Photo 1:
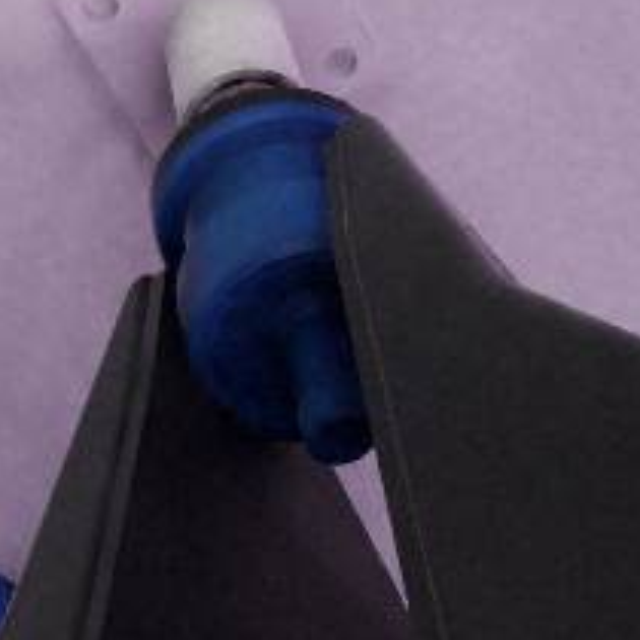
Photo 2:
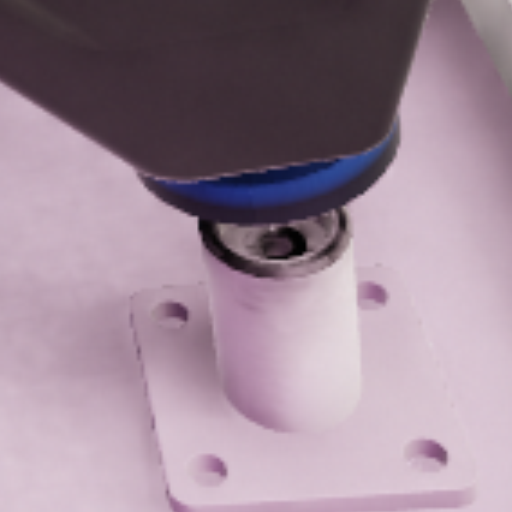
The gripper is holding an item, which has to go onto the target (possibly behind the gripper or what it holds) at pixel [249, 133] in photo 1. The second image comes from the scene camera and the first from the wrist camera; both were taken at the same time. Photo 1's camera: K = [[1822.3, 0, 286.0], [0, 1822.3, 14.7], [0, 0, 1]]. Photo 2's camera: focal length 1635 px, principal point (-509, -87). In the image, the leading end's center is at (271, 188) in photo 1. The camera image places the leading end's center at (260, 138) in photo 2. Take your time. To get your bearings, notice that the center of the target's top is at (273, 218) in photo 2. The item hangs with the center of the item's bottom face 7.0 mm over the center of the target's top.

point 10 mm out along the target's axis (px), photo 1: (270, 212)
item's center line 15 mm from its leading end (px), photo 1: (317, 349)
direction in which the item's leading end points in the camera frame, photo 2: [0.40, 0.78, 0.48]
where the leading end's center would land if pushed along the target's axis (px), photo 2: (269, 223)
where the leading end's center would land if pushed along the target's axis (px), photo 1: (255, 134)
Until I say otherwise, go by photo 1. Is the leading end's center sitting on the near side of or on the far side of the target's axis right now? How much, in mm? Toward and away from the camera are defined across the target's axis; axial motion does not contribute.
0 mm
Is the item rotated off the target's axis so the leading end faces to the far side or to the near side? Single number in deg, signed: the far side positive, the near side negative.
-5.1
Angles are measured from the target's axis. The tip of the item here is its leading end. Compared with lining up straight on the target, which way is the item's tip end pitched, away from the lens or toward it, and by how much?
Toward the lens, 5.1°
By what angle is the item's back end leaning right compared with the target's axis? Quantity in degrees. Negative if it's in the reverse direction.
0.2
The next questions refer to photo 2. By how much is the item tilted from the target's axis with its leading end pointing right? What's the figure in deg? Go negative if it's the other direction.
5.1
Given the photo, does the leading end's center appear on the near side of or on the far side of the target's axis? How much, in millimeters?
0 mm
